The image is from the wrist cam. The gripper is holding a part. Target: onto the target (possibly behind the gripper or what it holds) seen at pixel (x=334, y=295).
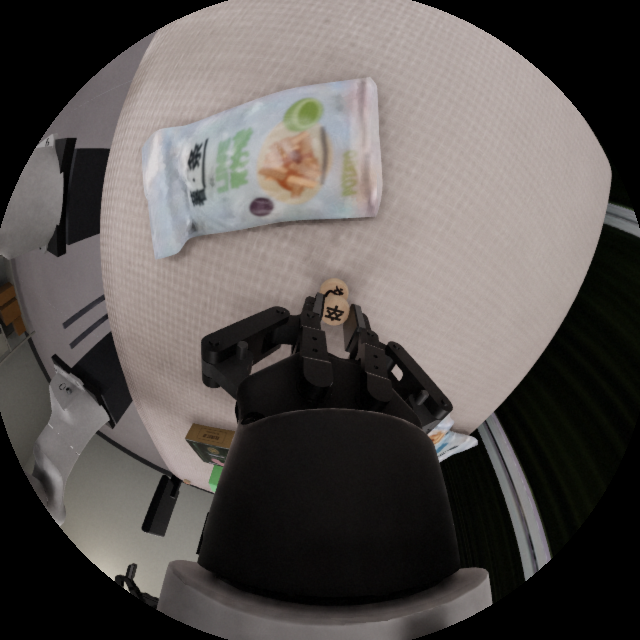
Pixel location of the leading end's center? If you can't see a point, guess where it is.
(334, 307)
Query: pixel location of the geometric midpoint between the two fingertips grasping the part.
(334, 313)
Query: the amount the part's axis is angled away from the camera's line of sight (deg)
26 degrees
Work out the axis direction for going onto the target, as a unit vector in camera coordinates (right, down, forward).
[0.05, -0.49, 0.87]
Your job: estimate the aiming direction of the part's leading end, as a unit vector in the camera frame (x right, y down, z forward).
[0.05, -0.48, 0.88]
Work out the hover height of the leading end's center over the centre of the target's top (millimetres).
3.9 mm
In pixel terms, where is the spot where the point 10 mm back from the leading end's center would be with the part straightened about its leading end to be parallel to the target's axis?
(334, 312)
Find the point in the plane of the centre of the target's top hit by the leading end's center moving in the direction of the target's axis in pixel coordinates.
(334, 305)
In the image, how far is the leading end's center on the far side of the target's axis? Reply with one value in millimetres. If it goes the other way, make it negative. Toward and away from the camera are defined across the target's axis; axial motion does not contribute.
9.2
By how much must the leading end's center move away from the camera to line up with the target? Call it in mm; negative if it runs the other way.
-9.2
